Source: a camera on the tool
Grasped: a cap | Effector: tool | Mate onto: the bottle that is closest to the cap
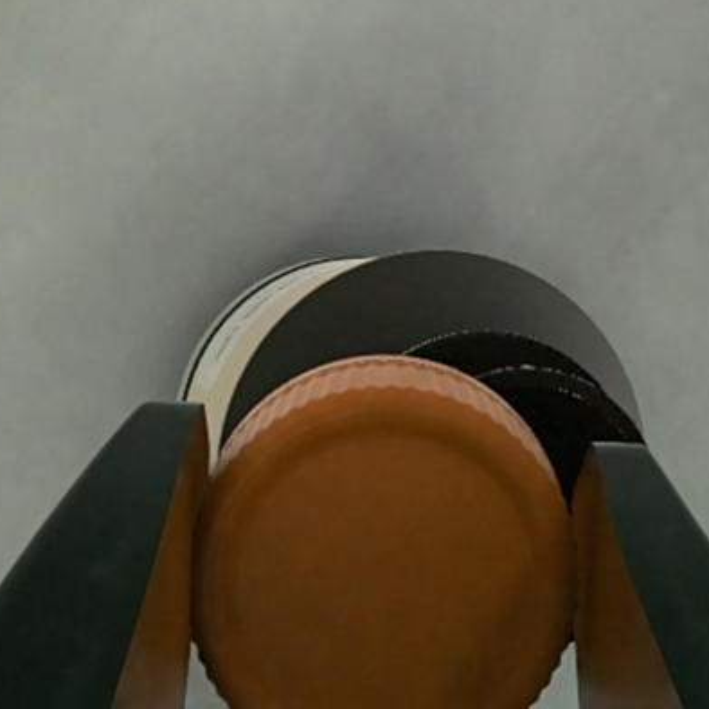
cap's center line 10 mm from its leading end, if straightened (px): (407, 555)
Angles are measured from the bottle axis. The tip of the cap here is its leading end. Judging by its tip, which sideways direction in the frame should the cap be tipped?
Left
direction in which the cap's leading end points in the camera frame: [-0.08, 0.01, 1.00]
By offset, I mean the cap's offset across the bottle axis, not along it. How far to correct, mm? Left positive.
-13.4 mm
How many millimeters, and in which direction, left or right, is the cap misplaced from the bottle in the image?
13.4 mm, left
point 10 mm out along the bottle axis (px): (560, 525)
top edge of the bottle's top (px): (527, 367)
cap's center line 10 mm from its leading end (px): (383, 565)
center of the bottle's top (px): (527, 510)
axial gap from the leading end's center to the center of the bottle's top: 0.0051 m
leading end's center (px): (382, 537)
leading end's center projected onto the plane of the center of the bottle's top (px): (370, 529)
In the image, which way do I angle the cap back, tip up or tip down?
Tip down
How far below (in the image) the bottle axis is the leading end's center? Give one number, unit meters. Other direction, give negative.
0.0011
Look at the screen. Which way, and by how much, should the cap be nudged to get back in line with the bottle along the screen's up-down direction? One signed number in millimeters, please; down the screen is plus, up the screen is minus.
-1.1 mm
